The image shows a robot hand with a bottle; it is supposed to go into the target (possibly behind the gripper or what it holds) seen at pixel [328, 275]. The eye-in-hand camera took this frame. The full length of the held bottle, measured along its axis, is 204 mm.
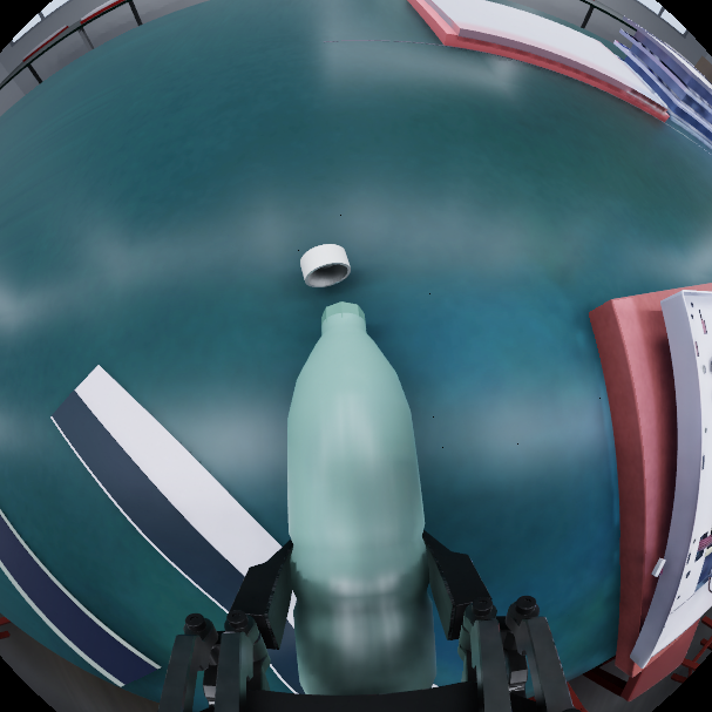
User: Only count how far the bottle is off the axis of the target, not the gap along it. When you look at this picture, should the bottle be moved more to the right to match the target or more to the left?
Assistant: left
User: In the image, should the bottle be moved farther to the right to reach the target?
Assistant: No
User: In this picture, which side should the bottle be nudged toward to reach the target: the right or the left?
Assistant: It should be nudged toward the left.
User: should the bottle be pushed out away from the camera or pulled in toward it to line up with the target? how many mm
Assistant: pushed out away from the camera, 7.1 mm
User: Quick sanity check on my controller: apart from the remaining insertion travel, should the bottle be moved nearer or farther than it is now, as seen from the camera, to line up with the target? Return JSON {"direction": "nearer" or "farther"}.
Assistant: {"direction": "farther"}
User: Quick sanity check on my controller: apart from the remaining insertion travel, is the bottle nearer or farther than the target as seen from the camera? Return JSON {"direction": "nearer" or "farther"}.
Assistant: {"direction": "nearer"}
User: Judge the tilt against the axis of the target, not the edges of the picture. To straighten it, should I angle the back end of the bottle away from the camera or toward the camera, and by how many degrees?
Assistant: Away from the camera, 18 degrees
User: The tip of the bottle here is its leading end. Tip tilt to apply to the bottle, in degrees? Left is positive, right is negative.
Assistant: +11°
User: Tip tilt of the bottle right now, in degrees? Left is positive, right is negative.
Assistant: -11°
